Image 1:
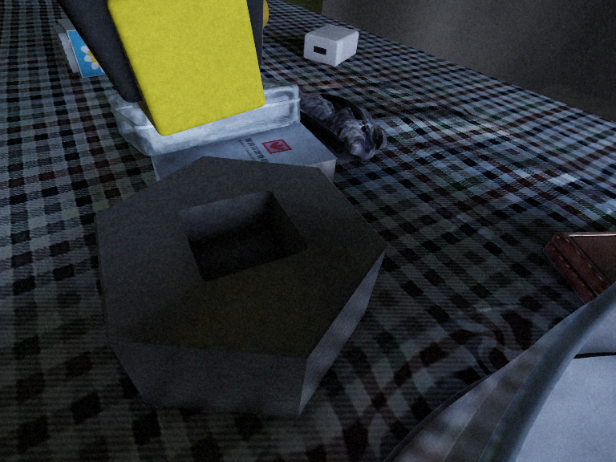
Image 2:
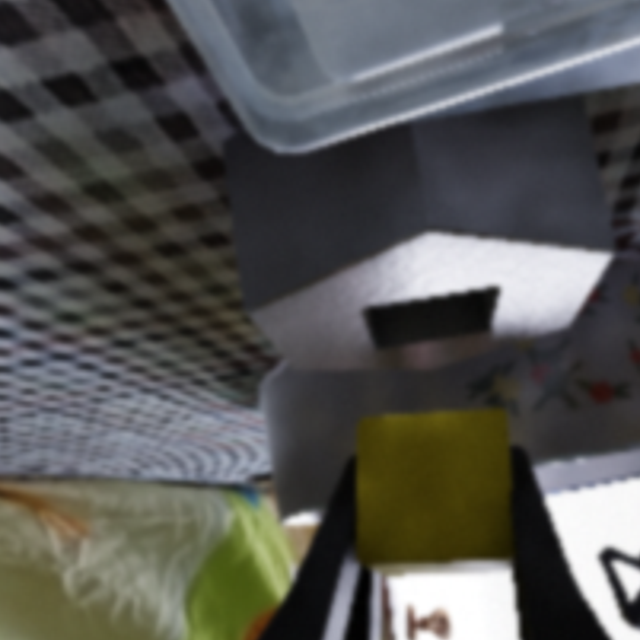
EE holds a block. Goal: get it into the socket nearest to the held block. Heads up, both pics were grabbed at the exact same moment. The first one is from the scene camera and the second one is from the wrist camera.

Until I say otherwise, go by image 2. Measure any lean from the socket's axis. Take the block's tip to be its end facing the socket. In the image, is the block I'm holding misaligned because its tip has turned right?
Yes
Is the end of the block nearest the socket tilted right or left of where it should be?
right
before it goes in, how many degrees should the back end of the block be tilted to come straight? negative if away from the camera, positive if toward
-8.7°
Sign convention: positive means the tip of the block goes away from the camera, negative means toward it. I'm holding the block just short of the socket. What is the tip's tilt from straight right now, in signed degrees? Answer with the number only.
8.7
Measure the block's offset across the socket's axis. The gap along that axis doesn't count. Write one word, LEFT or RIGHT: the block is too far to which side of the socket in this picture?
LEFT
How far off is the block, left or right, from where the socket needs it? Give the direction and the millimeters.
3 mm left
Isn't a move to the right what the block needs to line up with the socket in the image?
Yes
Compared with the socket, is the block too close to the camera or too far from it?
Too close
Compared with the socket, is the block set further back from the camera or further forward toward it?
Further forward
